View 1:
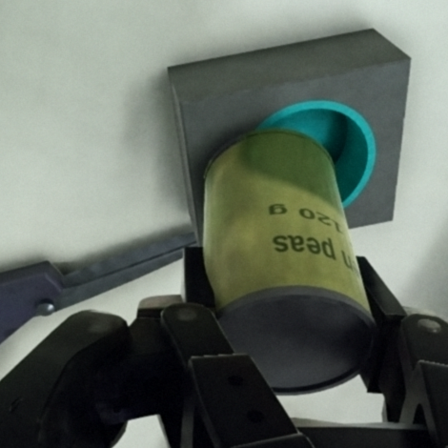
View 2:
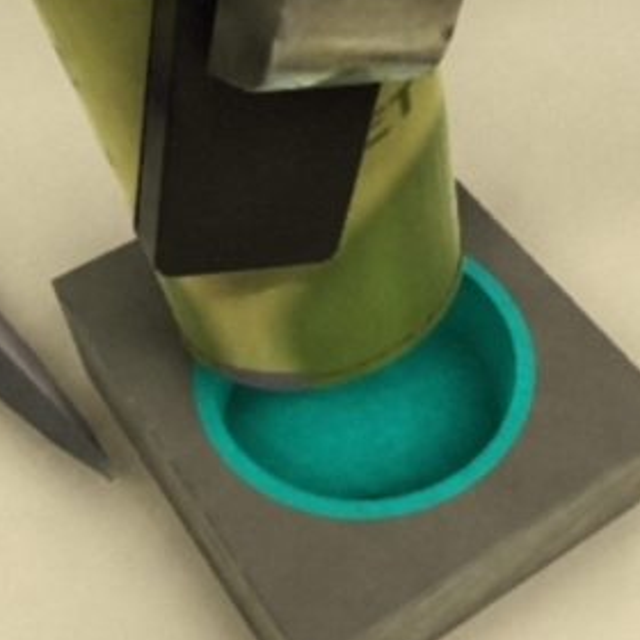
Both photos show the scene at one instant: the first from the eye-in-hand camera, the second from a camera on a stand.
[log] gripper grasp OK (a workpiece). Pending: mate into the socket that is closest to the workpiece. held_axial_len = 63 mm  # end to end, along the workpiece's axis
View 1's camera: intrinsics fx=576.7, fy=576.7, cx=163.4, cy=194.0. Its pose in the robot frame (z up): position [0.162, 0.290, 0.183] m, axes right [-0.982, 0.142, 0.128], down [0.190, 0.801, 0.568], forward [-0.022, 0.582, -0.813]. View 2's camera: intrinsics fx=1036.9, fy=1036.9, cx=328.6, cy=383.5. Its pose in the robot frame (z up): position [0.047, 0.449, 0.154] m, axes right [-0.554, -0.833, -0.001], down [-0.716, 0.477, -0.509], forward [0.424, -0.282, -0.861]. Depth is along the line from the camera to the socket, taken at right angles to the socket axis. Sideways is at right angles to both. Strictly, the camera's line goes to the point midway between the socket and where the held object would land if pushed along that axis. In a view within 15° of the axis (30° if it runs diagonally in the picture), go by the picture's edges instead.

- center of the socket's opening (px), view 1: (305, 168)
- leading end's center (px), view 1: (268, 183)
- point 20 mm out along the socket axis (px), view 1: (326, 203)
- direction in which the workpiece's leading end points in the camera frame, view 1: [0.04, -0.67, 0.74]
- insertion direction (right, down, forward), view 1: [-0.13, -0.57, 0.81]
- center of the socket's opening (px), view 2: (363, 361)
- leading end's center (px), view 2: (315, 270)
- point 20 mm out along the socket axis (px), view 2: (368, 278)
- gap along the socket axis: 5.4 mm
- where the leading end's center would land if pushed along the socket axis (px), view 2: (316, 292)
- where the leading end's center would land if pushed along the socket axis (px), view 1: (264, 174)
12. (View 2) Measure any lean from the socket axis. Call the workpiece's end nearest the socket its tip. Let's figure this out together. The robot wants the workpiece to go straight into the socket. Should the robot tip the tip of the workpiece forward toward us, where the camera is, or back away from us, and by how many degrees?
Back away from us, 6 degrees.
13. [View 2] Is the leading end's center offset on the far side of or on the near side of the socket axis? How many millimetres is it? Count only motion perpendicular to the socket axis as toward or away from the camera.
12.0 mm to the far side
